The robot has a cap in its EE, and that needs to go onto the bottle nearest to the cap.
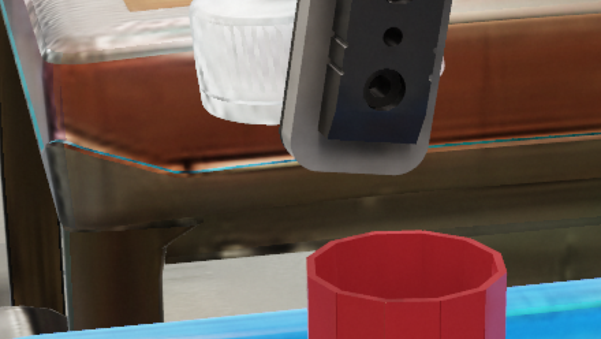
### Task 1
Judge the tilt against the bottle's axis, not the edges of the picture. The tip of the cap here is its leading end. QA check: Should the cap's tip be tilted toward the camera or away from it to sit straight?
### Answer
The tip should be tilted 2° toward the camera.

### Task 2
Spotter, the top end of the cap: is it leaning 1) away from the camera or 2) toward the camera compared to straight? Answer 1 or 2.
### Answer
2

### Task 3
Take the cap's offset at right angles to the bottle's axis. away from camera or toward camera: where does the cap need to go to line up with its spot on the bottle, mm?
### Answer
away from camera, 2 mm

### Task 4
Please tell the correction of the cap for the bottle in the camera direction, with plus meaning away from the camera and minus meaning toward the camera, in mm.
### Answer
+2 mm

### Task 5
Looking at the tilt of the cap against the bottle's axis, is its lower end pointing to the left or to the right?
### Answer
right

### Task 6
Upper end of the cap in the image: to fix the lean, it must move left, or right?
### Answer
right
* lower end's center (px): [322, 80]
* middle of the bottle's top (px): [405, 264]
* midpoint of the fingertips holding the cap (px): [313, 91]
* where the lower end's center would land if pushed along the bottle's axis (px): [324, 270]
